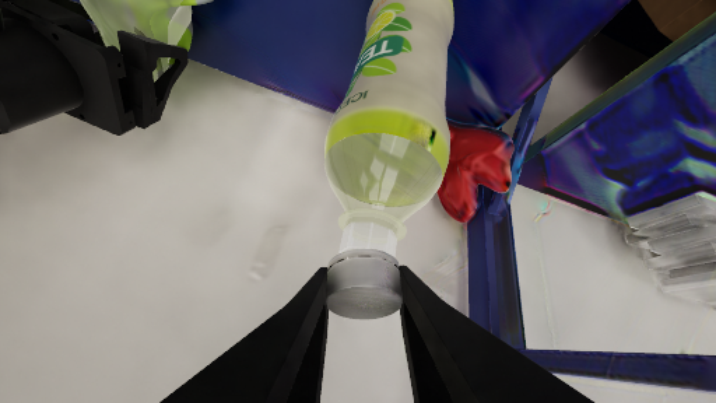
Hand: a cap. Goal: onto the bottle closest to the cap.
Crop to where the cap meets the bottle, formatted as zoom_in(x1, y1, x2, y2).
zoom_in(320, 190, 460, 330)
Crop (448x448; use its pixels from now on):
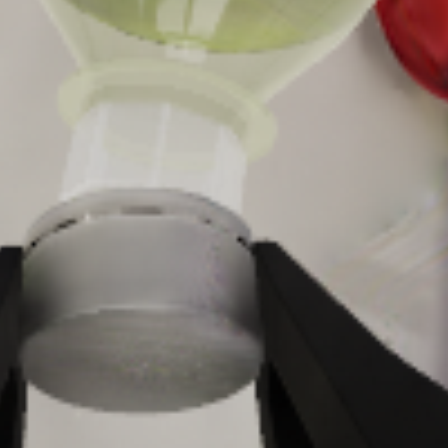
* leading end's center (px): (138, 252)
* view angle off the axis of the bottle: 71°
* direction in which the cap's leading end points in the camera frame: [0.00, -0.71, 0.70]
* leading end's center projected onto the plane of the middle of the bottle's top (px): (145, 214)
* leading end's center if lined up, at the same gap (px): (142, 253)
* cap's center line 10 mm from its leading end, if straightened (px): (126, 328)
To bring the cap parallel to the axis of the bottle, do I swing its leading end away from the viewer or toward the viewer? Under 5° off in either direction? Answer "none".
toward
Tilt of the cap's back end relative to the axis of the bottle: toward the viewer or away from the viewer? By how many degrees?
14° toward
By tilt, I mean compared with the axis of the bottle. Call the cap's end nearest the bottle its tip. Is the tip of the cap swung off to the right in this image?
No.
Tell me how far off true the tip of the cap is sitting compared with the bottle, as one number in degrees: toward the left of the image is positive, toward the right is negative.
9°
